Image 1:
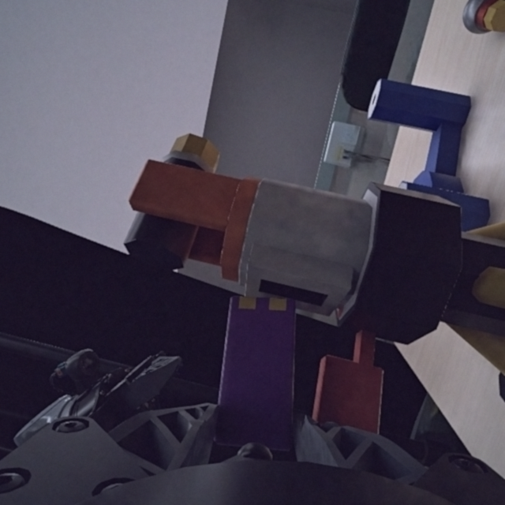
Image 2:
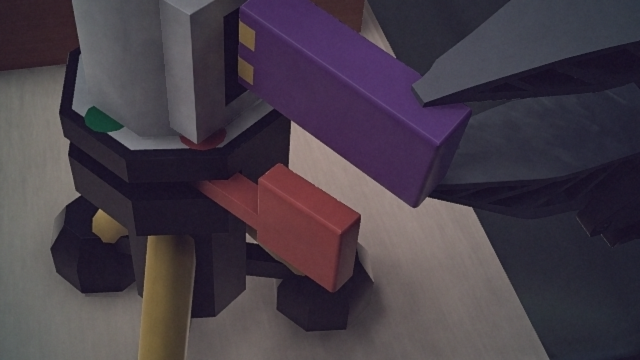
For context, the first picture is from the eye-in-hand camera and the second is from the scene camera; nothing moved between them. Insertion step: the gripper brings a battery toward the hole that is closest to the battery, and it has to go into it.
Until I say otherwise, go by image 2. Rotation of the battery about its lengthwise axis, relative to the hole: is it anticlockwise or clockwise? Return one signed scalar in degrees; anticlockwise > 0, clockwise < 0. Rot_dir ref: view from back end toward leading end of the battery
+8

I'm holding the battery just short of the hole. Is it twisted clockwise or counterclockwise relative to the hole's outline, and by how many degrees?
Counterclockwise, 8 degrees.

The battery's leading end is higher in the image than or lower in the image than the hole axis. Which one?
higher

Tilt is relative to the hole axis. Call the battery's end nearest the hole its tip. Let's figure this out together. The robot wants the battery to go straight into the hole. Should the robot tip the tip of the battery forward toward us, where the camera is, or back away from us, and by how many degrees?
Back away from us, 7 degrees.

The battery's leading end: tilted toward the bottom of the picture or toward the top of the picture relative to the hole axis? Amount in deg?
5° up

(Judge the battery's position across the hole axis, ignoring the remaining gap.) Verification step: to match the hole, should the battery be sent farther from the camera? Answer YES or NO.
YES

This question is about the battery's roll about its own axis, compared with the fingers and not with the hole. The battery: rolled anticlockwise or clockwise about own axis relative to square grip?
anticlockwise

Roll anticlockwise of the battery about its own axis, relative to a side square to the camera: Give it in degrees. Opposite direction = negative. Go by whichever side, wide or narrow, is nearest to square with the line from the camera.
-35
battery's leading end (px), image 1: [264, 302]
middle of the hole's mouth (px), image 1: [292, 293]
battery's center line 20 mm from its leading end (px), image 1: [260, 355]
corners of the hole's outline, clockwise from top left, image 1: [260, 278], [329, 294], [321, 306], [258, 291]
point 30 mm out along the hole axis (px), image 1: [275, 373]
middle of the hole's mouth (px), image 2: [244, 50]
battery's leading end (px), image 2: [254, 30]
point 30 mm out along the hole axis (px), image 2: [351, 112]
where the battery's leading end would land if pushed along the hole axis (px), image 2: [236, 20]
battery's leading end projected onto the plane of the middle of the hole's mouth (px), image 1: [266, 289]

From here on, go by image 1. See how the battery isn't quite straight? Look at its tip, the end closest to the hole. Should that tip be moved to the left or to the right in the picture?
Right

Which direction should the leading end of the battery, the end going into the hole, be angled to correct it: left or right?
right
